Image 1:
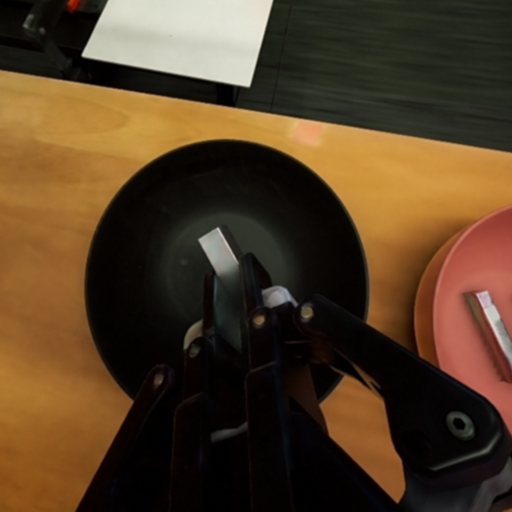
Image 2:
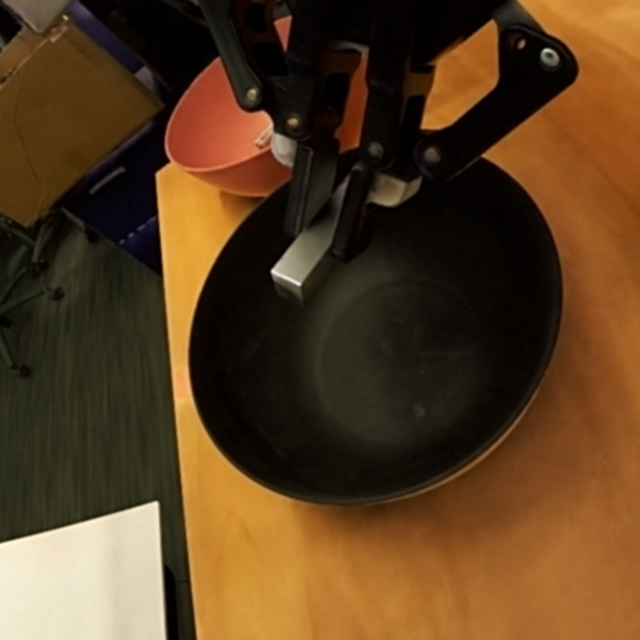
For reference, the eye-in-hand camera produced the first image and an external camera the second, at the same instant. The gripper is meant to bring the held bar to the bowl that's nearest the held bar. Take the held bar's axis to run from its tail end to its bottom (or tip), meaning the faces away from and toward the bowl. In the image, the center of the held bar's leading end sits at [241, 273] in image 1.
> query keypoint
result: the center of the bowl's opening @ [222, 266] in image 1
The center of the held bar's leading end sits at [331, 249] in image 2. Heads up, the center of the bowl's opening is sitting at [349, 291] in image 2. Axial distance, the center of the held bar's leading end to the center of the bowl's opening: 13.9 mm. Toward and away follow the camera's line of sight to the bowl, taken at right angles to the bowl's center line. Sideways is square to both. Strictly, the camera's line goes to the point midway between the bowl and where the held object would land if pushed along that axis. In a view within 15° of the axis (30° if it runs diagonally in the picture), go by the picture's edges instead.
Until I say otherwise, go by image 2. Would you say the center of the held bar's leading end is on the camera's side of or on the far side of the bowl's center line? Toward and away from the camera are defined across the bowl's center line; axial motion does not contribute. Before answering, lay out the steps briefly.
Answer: Bottom at [331, 249], bowl at [349, 291]
Gap along the axis ≈ 13.9 mm
Pushed straight in, it lands at [345, 267]
Its miss has a component of 20.8 px away from the camera
Scale that way ≈ 1.86 px/mm
Offset = 20.8 / 1.86 = 11.2 mm
Answer: Far side
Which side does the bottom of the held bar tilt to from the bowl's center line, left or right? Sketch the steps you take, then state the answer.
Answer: Bottom at [331, 249]
10 mm back along its center line: [329, 233]
If it were straight, that would be at [320, 235]
The difference has a component of 8.1 px right
At about 2.55 px/mm, that's 8.1 / 2.55 = 3.2 mm
Its tail end leans asin(3.2 / 10) = 19° that way, so its bottom points left
Answer: Left
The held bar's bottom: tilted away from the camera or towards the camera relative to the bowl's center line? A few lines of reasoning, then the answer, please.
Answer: Bottom at [331, 249]
10 mm back along its center line: [329, 233]
If it were straight, that would be at [320, 235]
The difference has a component of 3.3 px towards the camera
At about 1.82 px/mm, that's 3.3 / 1.82 = 1.8 mm
Its tail end leans asin(1.8 / 10) = 10° that way, so its bottom points away from the camera
Answer: Away
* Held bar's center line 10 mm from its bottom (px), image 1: [238, 279]
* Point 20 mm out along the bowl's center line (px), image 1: [221, 264]
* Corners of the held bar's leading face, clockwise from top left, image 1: [206, 233], [225, 222], [279, 316], [258, 326]
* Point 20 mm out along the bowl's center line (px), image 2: [328, 265]
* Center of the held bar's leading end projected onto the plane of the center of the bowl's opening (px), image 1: [241, 274]
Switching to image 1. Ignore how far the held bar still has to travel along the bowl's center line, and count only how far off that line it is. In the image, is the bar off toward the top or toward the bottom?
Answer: Bottom
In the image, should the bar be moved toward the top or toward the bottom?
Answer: Top
